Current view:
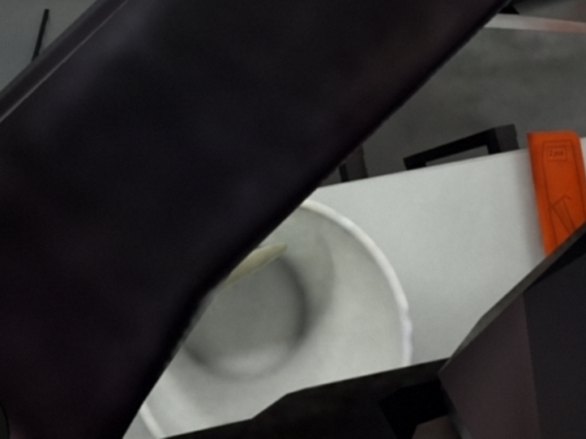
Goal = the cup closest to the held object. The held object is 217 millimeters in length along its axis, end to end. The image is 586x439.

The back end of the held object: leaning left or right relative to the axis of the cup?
Left
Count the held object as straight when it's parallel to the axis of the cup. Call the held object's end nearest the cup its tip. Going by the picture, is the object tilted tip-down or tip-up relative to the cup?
tip-up
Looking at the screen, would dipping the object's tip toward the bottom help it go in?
Yes
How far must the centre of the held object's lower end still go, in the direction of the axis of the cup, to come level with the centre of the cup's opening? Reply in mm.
Unclear when looking along the axis: probably 0 to 10 mm. A look from the side would help.
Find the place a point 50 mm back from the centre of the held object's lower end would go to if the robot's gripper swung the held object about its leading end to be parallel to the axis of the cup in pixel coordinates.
[312, 248]
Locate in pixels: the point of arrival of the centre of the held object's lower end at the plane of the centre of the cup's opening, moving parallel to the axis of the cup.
[281, 246]
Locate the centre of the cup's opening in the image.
[271, 340]
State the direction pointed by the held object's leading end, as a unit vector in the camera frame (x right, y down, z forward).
[0.30, 0.06, 0.95]
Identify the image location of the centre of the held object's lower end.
[283, 246]
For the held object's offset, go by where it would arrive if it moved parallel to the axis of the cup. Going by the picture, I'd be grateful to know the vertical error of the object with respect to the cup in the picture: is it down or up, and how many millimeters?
Up, 27.9 mm
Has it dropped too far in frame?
No
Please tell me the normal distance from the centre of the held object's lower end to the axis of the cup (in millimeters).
28.1 mm
